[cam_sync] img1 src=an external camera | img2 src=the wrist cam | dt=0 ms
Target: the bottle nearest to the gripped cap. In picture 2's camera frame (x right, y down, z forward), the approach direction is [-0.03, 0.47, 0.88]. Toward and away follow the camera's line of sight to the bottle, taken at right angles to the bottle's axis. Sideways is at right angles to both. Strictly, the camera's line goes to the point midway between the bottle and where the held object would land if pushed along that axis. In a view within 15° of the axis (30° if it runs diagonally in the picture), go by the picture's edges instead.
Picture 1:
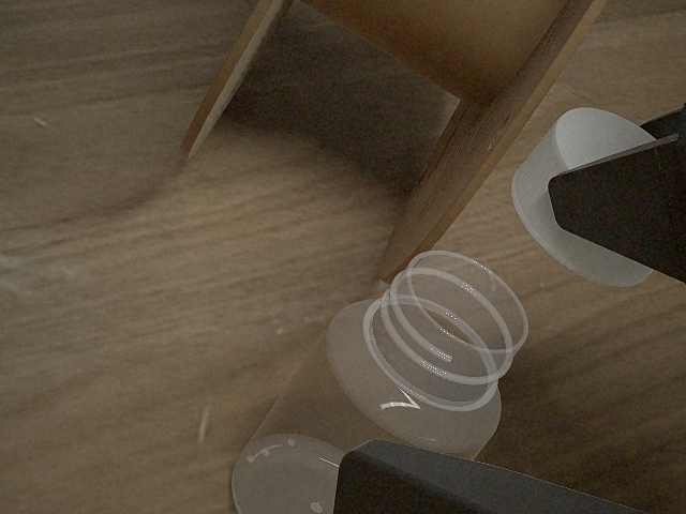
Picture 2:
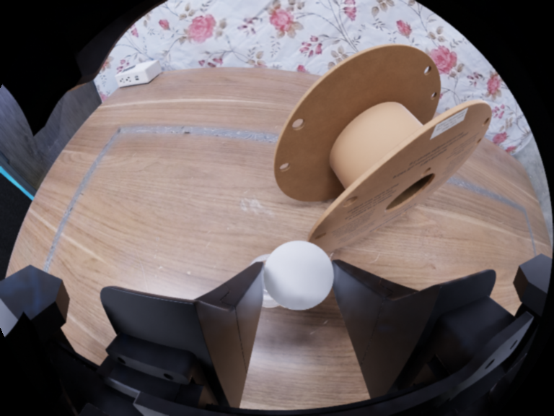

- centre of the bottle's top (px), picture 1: [468, 299]
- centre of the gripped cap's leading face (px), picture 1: [582, 223]
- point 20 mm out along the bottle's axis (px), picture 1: [514, 237]
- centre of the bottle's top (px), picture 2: [269, 274]
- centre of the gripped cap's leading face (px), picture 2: [295, 278]
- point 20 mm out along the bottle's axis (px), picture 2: [268, 269]
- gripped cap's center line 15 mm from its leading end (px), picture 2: [298, 275]
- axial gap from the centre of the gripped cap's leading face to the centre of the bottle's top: 0.0245 m
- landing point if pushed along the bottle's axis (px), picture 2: [291, 283]
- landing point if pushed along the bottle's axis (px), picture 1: [525, 298]

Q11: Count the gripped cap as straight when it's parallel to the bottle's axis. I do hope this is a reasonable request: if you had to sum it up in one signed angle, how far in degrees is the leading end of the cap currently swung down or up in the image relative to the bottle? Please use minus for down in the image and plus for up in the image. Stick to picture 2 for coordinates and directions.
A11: +2°

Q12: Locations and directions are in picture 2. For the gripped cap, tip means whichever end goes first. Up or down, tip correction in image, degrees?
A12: Down 2°

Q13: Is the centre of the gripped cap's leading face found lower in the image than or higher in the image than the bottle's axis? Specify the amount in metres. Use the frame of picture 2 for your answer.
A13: lower, 0.0066 m

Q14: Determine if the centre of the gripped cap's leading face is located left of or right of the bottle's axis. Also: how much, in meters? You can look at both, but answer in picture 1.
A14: right, 0.0099 m

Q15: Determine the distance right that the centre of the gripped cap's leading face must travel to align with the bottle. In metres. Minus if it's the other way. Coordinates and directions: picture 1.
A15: -0.0099
